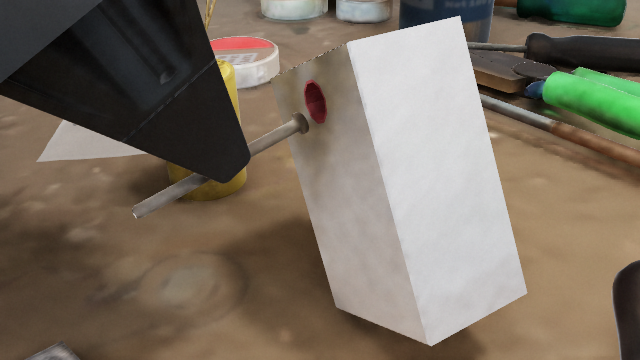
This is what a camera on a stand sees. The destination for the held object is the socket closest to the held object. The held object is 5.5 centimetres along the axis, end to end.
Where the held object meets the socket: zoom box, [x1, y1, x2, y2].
[230, 50, 360, 180]
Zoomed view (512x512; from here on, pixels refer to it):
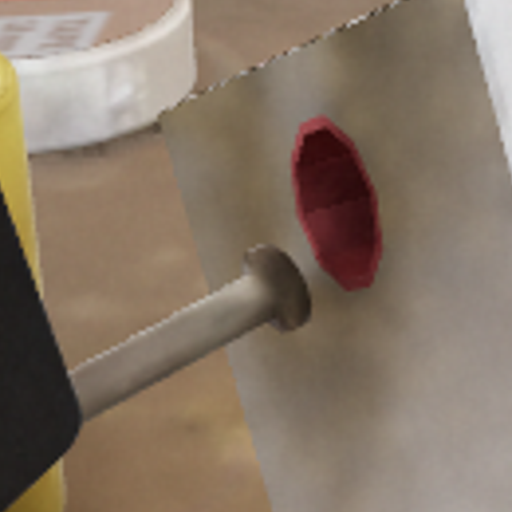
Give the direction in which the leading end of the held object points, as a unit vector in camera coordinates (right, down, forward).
[0.79, -0.48, 0.39]
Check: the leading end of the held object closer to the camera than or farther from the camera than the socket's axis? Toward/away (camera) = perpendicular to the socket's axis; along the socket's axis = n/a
farther
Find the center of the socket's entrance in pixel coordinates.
(335, 204)
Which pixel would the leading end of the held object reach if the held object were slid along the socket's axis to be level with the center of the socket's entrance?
(327, 268)
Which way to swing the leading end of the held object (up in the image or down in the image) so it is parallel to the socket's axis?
down
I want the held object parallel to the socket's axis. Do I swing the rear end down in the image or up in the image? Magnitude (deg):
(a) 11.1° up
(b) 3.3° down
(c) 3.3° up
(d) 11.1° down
a
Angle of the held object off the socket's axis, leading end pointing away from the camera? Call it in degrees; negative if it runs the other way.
-0.2
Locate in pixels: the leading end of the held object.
(293, 278)
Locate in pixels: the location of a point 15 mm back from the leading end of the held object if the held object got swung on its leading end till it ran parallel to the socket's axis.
(114, 331)
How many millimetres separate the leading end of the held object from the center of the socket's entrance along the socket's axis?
3.0 mm
